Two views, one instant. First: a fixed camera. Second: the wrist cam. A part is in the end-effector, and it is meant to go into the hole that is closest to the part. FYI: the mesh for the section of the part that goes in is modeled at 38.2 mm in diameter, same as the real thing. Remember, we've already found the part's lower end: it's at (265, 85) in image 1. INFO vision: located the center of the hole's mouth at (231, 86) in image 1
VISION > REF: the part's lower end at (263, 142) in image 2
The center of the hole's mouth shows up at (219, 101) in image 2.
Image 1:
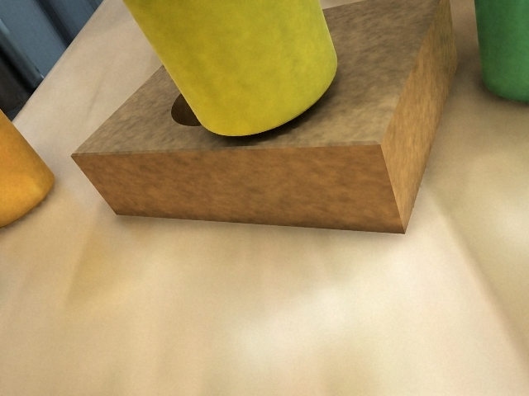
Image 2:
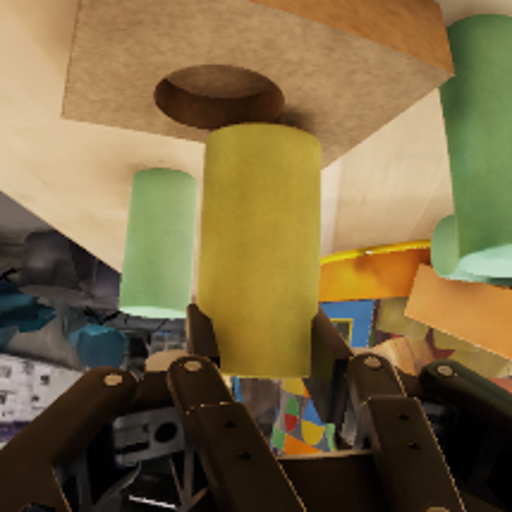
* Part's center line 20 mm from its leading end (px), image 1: (232, 15)
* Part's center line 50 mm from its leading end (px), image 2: (257, 296)
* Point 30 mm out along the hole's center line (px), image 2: (214, 192)
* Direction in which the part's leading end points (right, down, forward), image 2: [0.07, -1.00, 0.06]
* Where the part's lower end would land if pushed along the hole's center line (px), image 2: (263, 129)
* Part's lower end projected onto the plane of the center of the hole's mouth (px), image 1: (271, 101)

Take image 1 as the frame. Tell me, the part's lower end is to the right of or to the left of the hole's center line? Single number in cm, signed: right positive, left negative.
+0.85

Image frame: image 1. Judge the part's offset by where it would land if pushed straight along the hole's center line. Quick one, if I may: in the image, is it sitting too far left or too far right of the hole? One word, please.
right

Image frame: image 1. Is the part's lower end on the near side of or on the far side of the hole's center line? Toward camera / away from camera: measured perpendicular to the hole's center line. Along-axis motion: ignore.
Near side

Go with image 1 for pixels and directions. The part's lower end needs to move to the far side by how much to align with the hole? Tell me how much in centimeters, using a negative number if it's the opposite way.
+2.05

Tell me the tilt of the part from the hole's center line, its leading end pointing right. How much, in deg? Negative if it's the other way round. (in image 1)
+2

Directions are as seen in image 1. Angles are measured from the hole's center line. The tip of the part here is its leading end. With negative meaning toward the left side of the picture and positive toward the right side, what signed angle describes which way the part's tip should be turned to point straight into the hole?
-2°

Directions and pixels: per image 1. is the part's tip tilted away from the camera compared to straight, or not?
yes
